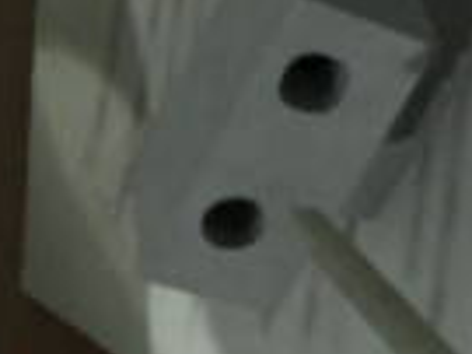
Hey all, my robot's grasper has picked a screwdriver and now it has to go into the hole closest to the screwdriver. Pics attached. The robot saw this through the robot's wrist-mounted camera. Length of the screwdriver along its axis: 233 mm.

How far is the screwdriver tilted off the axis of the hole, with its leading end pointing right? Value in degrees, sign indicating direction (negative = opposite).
-16.2

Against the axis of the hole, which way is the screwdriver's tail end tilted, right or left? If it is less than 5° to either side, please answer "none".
Right

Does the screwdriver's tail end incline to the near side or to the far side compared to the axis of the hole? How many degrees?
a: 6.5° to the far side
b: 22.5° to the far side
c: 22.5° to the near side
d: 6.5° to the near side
d

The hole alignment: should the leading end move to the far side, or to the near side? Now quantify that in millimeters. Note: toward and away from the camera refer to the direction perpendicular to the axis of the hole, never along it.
Near side, 3.6 mm

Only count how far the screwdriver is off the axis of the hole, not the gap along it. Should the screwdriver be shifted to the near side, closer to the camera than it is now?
Yes

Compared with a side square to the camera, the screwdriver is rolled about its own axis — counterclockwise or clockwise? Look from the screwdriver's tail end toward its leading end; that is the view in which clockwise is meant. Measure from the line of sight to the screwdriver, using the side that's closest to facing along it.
Clockwise

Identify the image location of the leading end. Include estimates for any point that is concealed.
(293, 208)

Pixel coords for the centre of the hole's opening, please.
(314, 83)

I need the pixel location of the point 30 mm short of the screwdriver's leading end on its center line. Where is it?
(381, 304)

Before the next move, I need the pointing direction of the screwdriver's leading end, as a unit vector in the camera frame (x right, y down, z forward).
[-0.50, -0.39, 0.77]

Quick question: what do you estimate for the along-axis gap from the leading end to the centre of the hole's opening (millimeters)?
24.9 mm

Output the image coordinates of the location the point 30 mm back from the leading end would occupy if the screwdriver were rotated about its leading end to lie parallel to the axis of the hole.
(325, 345)

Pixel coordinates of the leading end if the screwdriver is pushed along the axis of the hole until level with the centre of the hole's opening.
(270, 114)
